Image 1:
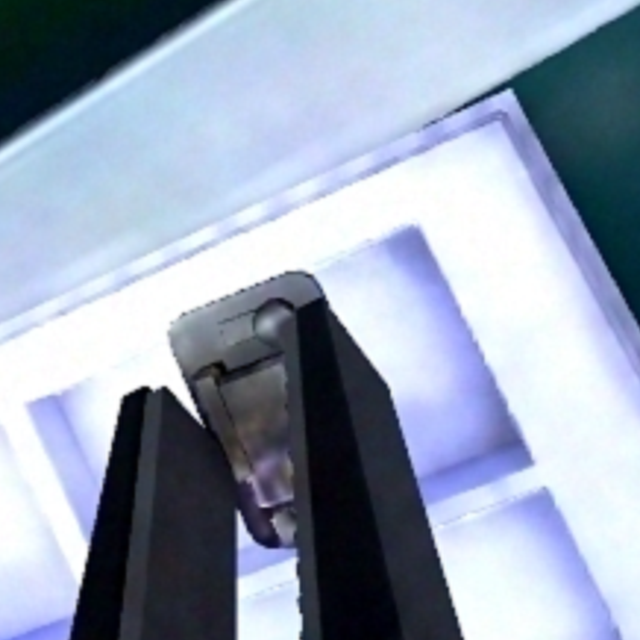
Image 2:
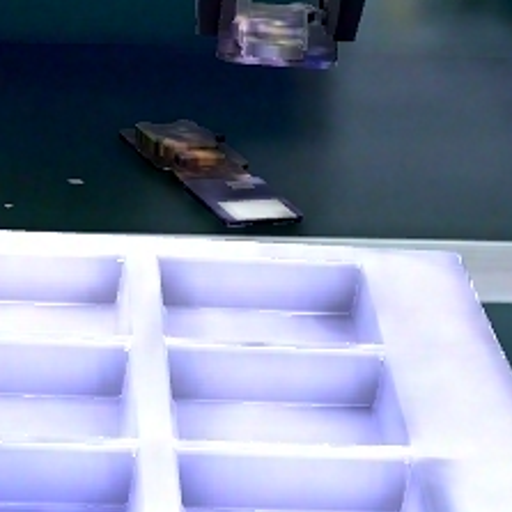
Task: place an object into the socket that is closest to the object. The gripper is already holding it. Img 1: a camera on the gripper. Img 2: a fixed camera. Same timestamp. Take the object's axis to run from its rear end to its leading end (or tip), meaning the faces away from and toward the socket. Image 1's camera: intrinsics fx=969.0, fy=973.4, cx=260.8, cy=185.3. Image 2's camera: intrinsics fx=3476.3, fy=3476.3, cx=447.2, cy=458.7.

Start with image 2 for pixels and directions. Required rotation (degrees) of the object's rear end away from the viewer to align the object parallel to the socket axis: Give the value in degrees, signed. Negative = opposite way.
1
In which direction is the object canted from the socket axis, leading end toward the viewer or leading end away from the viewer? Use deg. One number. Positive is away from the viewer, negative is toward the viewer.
1
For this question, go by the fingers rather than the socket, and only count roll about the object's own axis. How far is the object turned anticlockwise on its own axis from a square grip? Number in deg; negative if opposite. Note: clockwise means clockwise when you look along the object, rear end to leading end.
-5
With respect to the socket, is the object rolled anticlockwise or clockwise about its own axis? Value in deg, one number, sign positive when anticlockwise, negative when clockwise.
-4
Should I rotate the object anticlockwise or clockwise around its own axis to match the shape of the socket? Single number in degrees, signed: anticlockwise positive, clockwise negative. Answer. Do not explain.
4
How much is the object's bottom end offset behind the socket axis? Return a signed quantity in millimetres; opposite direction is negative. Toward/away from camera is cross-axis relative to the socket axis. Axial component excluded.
12
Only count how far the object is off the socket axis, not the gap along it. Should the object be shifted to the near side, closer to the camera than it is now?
Yes
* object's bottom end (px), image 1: (284,409)
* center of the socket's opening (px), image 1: (372,384)
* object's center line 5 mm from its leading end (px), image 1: (277,420)
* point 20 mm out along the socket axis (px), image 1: (357,413)
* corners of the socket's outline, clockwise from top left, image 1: (219,309), (415,217), (536,464), (331,543)
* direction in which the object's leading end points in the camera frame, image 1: [0.23, -0.10, 0.97]
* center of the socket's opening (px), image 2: (266,297)
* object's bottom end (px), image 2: (276,39)
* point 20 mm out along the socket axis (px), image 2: (271,211)
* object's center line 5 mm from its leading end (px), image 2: (278,17)
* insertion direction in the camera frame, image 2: [-0.07, 0.93, 0.36]
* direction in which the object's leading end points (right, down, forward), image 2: [-0.09, 0.92, 0.39]
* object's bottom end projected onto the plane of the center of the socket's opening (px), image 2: (262,279)
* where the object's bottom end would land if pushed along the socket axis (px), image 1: (345,330)
